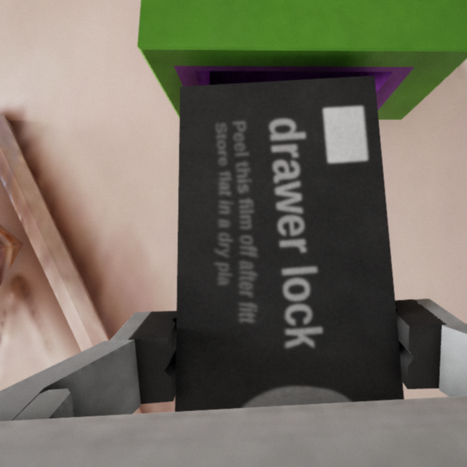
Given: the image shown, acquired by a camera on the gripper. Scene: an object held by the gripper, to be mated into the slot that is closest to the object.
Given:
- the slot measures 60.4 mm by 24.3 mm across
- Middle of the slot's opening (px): [289, 94]
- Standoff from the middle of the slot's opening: 5.7 mm

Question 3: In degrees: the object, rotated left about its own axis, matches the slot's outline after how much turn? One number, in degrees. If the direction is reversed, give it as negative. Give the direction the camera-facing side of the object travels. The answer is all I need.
0
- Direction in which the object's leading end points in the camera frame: [-0.04, -1.00, 0.02]

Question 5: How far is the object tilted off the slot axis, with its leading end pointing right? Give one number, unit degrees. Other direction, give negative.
-1

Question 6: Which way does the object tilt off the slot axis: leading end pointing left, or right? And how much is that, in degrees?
Left, 1°

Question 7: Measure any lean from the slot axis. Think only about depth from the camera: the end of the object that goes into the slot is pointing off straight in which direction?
Toward the camera

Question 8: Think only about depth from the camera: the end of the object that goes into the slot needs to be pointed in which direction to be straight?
Away from the camera
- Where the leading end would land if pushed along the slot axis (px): [275, 77]

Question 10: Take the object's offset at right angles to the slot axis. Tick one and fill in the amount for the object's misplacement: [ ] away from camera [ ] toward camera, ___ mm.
Toward camera, 9.8 mm

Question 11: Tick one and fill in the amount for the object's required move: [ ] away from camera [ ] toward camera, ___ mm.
Away from camera, 9.8 mm
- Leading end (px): [275, 94]
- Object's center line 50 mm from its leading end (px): [282, 255]
